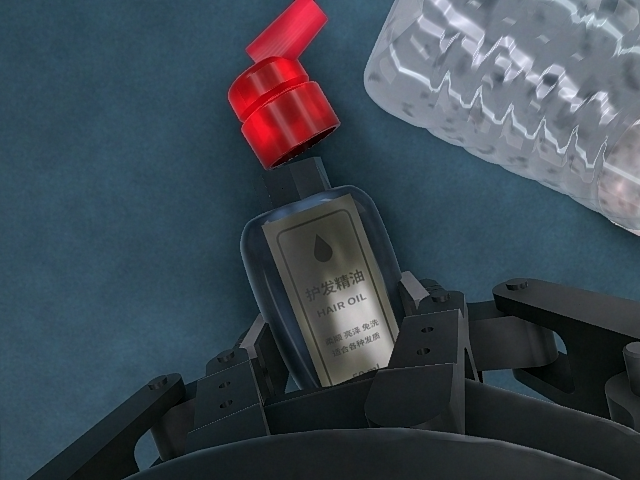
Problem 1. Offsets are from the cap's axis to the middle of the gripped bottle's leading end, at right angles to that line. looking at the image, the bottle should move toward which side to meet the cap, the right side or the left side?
the right side
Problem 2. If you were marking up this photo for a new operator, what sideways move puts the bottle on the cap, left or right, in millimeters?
Right, 9.1 mm
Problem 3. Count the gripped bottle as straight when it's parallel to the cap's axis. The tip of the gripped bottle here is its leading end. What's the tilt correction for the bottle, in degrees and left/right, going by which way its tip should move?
11° left
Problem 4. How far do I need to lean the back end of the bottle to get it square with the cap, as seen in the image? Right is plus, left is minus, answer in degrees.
11°
